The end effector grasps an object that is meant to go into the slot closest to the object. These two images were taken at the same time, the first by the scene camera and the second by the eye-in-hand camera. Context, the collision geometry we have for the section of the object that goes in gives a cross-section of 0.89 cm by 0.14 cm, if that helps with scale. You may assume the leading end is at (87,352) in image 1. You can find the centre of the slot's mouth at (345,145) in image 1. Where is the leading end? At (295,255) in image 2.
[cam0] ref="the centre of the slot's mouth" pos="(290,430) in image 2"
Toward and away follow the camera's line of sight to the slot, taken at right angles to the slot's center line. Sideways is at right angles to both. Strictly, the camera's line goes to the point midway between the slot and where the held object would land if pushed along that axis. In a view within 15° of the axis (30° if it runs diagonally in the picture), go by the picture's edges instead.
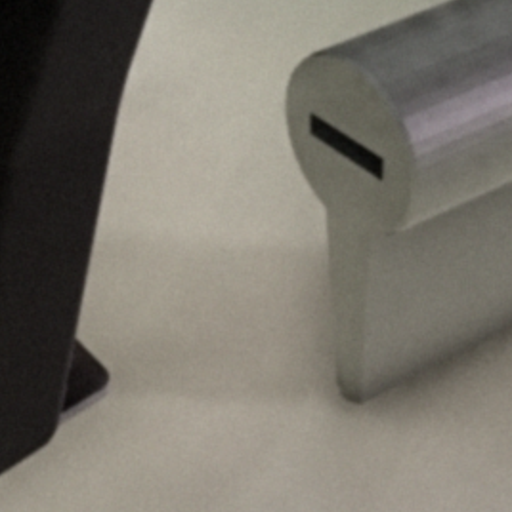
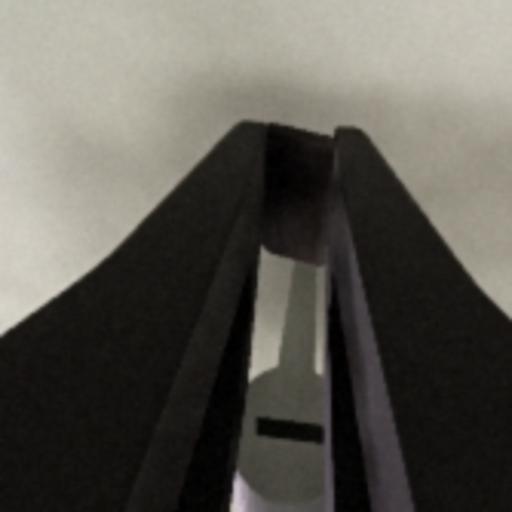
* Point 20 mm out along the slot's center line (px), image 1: (160,223)
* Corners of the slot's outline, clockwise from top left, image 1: (310,112), (383,158), (382,181), (310,133)
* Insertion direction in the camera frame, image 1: [0.86, -0.29, 0.43]
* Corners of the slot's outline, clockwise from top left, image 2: (256,416), (326,425), (325,444), (253,435)
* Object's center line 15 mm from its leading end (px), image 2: (297,167)
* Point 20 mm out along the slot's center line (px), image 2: (291,365)
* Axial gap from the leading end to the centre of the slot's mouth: 28.3 mm
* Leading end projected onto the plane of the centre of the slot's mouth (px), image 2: (293,360)
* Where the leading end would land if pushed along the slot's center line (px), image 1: (348,234)
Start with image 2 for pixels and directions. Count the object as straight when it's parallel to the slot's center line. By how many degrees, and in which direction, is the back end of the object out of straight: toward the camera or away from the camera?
7°, away from the camera
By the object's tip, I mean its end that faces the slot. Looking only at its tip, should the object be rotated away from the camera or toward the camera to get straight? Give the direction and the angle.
Away from the camera, 7°
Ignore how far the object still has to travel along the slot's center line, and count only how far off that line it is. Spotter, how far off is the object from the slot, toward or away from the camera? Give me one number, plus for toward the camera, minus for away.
-9.3 mm
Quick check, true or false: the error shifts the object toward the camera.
False
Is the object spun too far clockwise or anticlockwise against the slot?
clockwise
